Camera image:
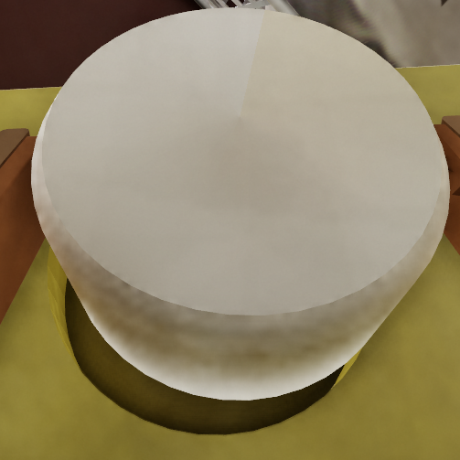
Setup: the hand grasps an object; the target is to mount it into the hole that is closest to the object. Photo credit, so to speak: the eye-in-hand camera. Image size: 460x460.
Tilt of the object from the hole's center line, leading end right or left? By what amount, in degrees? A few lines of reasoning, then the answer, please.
Leading end at (232,214)
20 mm back along its center line: (239,133)
If it were straight, that would be at (241,132)
The difference has a component of 2.8 px left
At about 7.75 px/mm, that's 2.8 / 7.75 = 0.4 mm
Its back end leans asin(0.4 / 20) = 1° that way, so its leading end points right
Final answer: right, 1°
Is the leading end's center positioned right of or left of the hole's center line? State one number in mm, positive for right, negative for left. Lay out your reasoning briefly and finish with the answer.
Leading end at (232,214), hole at (214,238)
Gap along the axis ≈ 8.7 mm
Pushed straight in, it lands at (229,240)
Its miss has a component of 15.3 px right
Scale that way ≈ 5.71 px/mm
Offset = 15.3 / 5.71 = 2.7 mm
Final answer: 2.7
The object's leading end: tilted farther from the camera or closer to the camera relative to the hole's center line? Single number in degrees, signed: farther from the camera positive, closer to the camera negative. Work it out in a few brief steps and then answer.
If it were straight, the object would be seen about 31° from end-on
It's seen about 31° from end-on
Its back end leans 31 - 31 = 0°
Final answer: 0
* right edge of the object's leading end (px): (394,228)
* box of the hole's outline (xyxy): [47, 120, 378, 434]
